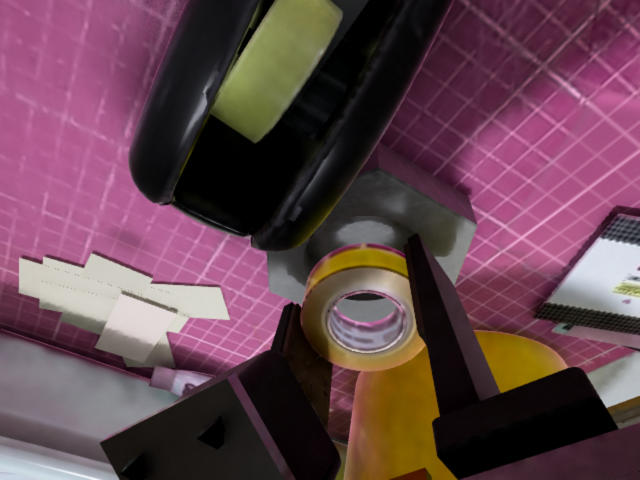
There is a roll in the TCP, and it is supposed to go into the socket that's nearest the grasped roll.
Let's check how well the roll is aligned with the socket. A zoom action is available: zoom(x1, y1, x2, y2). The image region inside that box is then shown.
zoom(250, 130, 480, 360)
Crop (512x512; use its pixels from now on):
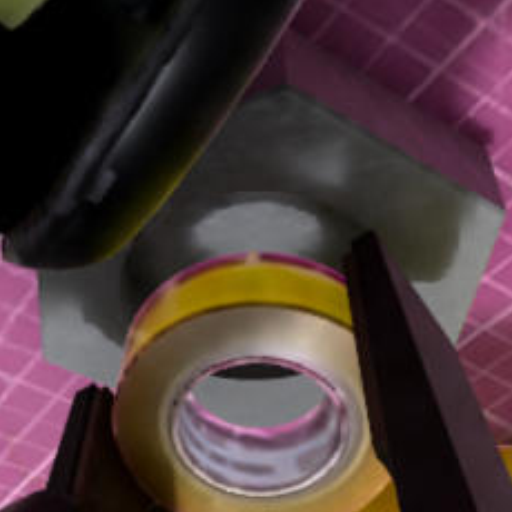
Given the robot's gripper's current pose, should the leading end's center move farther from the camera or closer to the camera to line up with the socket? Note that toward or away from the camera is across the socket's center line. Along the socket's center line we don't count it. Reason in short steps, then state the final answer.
Leading end at [257, 369], socket at [253, 294]
Gap along the axis ≈ 13.7 mm
Pushed straight in, it lands at [255, 308]
Its miss has a component of 14.0 px farther from the camera
Scale that way ≈ 3.9 px/mm
Offset = 14.0 / 3.9 = 3.6 mm
Final answer: Closer
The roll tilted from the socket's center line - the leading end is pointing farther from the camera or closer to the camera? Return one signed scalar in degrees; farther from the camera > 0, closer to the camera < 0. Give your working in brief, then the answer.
If it were straight, the roll would be seen about 51° from end-on
It's seen about 35° from end-on
Its back end leans 51 - 35 = 16° closer to the camera, so its leading end points farther from the camera
Final answer: +16
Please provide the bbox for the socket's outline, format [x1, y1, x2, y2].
[118, 190, 391, 380]
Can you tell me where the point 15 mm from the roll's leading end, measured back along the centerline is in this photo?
[258, 426]
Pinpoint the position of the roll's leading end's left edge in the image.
[124, 370]
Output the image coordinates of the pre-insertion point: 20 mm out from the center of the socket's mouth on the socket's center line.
[256, 385]
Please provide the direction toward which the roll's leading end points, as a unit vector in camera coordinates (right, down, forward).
[0.09, -0.47, 0.88]
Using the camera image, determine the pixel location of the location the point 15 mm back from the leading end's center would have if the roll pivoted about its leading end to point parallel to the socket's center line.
[260, 444]
